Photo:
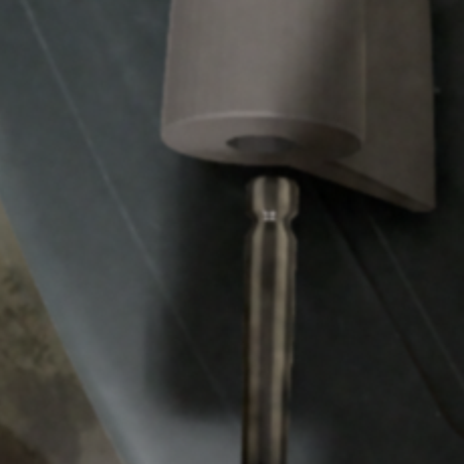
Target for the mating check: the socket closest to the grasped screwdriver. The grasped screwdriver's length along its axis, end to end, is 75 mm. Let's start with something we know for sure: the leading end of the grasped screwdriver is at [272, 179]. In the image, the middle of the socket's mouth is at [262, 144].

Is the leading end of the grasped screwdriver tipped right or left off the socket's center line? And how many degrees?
0°
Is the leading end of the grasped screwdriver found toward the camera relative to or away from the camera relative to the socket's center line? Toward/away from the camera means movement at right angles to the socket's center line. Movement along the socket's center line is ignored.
away
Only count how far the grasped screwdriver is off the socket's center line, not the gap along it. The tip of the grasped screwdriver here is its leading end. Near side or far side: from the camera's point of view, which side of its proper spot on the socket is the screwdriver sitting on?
Far side
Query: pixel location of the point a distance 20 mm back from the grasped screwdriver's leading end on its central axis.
[268, 311]
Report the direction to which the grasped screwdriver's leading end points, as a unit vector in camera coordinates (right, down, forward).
[0.03, -0.99, 0.12]
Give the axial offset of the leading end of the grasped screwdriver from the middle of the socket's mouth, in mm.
4.6
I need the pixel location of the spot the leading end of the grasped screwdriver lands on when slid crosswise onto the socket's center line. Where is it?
[261, 174]
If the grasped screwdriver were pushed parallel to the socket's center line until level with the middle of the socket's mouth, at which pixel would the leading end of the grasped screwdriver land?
[273, 150]
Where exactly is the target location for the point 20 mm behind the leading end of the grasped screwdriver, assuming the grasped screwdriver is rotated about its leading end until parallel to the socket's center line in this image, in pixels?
[268, 311]
